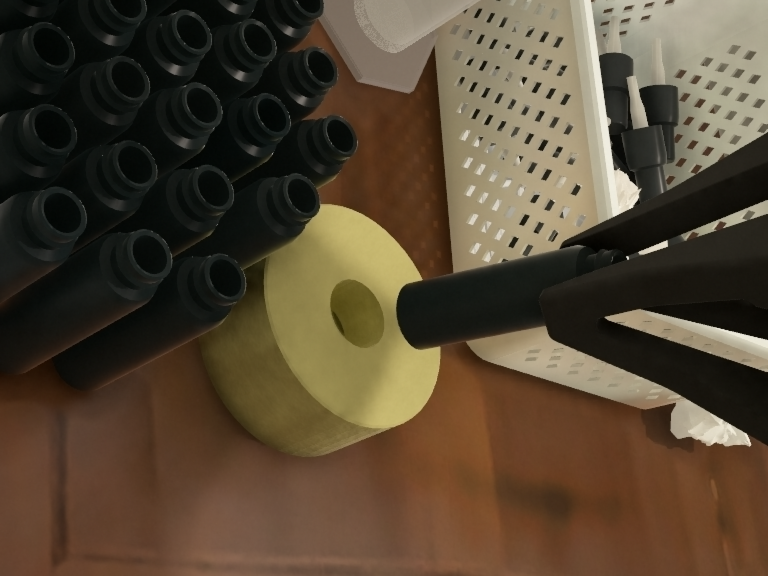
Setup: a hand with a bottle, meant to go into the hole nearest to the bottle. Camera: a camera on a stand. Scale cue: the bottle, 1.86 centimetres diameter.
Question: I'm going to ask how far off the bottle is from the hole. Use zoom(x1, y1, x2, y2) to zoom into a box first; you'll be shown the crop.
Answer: zoom(210, 70, 610, 470)
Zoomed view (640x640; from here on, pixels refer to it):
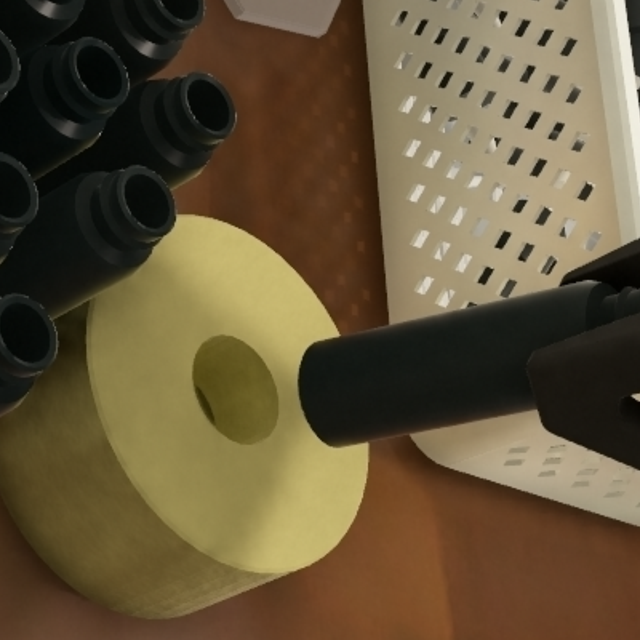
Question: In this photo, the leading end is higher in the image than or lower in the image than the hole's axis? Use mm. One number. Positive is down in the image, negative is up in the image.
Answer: 7.7
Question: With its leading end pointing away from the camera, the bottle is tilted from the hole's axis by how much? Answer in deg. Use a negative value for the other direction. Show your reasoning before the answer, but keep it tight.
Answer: If it were straight, the bottle would be seen about 50° from end-on
It's seen about 57° from end-on
Its rear end leans 57 - 50 = 7° away from the camera, so its leading end points toward the camera
Answer: -7
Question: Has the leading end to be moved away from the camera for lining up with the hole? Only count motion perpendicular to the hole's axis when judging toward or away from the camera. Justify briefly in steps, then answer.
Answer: Leading end at (326, 394), hole at (236, 389)
Gap along the axis ≈ 25.9 mm
Pushed straight in, it lands at (225, 441)
Its miss has a component of 31.8 px toward the camera
Scale that way ≈ 3.74 px/mm
Offset = 31.8 / 3.74 = 8.5 mm
Answer: Yes
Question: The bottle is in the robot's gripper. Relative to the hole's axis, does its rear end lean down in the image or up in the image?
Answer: Down
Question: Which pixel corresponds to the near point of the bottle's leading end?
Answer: (298, 409)
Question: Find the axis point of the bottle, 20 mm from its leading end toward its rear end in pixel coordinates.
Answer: (424, 374)
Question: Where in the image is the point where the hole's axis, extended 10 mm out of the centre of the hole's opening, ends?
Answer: (273, 371)
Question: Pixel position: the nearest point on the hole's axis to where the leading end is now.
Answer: (335, 341)
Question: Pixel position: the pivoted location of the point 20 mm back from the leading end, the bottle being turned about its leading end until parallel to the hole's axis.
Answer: (409, 355)
